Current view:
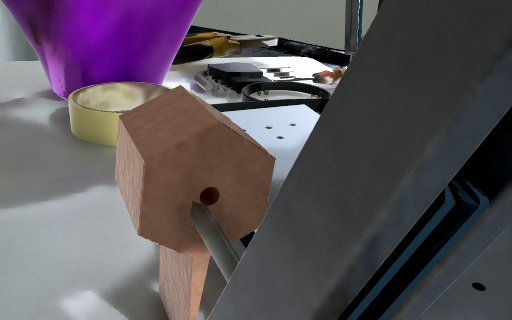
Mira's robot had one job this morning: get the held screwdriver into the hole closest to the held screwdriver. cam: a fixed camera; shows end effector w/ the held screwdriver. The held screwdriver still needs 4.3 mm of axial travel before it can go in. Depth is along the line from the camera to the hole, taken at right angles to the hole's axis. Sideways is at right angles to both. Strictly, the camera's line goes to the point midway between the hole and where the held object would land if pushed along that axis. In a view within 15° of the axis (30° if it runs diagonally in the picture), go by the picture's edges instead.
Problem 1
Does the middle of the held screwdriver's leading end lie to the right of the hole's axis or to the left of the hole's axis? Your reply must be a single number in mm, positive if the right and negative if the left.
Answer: -5.0
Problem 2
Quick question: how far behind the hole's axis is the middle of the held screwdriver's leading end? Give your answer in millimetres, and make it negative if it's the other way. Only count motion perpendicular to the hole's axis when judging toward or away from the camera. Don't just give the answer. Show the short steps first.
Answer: Leading end at (192, 201), hole at (209, 196)
Gap along the axis ≈ 4.3 mm
Pushed straight in, it lands at (187, 194)
Its miss has a component of 14.1 px toward the viewer
Scale that way ≈ 2.79 px/mm
Offset = 14.1 / 2.79 = 5.1 mm
=> -5.1
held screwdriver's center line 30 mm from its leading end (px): (229, 262)
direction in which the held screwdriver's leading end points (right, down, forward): [-0.40, -0.42, 0.82]
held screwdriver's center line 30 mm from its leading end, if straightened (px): (230, 258)
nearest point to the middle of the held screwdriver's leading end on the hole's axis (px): (214, 202)
